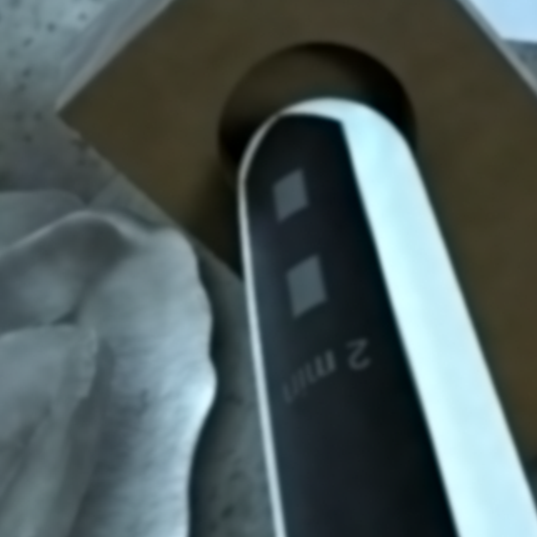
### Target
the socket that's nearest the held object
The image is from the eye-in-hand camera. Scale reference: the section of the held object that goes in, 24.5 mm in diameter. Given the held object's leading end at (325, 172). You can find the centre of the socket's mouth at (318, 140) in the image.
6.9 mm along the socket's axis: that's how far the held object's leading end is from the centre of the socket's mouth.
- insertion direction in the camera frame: [-0.12, -0.58, 0.80]
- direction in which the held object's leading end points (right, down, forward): [-0.11, -0.65, 0.75]
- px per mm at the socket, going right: 7.2
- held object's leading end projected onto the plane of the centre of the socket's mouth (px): (319, 151)
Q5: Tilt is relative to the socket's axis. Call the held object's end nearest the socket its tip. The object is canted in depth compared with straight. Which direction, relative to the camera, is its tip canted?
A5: Toward the camera
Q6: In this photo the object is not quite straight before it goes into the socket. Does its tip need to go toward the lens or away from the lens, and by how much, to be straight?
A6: Away from the lens, 5°
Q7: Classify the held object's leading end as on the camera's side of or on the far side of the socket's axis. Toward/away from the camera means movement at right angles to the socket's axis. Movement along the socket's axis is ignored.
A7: far side
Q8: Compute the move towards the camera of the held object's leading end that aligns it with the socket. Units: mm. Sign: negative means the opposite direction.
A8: 2
